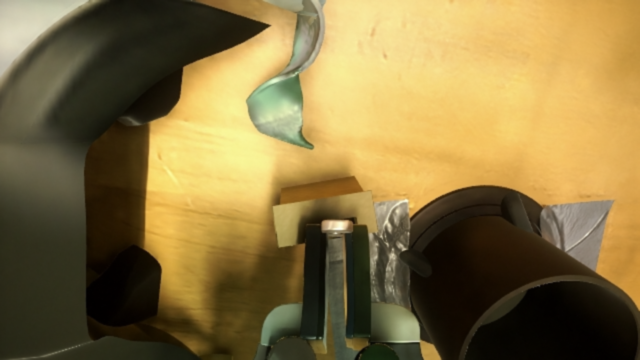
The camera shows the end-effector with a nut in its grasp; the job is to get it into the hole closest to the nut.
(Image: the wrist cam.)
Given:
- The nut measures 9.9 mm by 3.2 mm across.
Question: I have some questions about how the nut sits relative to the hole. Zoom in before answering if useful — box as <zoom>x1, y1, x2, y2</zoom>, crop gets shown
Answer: <zoom>280, 180, 380, 280</zoom>
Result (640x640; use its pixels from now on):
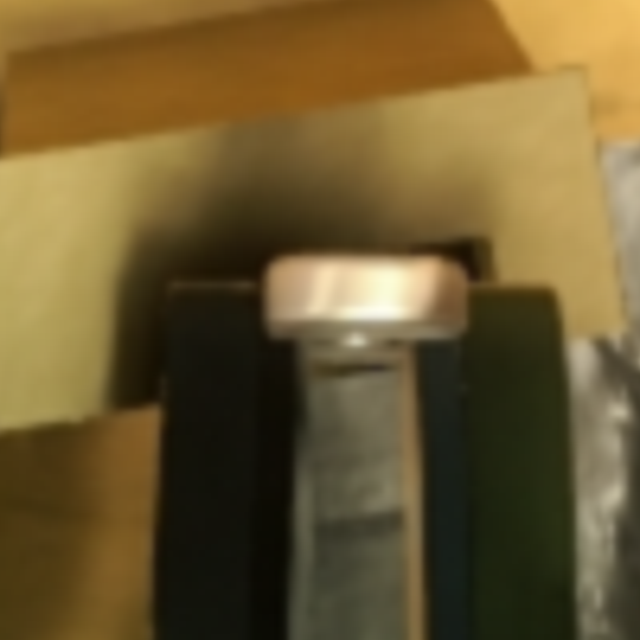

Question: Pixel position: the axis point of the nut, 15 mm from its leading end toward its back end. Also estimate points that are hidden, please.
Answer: (363,306)

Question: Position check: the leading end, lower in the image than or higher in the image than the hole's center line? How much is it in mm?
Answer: 2.6 mm lower

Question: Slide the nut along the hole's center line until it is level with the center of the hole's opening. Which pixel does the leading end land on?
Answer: (354,329)

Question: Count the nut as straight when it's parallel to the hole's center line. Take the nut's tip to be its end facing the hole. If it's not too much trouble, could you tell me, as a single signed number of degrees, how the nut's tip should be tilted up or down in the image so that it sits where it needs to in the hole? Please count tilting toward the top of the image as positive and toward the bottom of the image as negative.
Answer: +10°

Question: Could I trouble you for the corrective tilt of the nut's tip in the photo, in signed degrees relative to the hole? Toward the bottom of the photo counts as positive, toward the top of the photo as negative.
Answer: -10°

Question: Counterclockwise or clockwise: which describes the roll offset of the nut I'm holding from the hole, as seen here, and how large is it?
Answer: Clockwise, 10°.

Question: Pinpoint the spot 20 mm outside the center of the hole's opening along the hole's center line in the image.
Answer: (425,310)

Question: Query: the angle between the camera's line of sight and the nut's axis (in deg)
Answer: 6

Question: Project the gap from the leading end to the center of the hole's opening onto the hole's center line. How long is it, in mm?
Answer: Can't tell exactly from nearly end-on: probably 0 to 12 mm. A look from the side would settle it.

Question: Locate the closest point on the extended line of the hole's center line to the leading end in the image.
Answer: (408,288)

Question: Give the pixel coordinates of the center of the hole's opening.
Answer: (405,285)

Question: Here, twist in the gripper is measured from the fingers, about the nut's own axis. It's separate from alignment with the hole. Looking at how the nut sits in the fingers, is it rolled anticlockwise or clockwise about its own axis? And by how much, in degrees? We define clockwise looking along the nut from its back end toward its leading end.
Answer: 1° clockwise

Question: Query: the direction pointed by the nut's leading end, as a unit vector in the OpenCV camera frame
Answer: [0.02, 0.24, 0.97]

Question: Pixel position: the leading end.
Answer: (356,334)
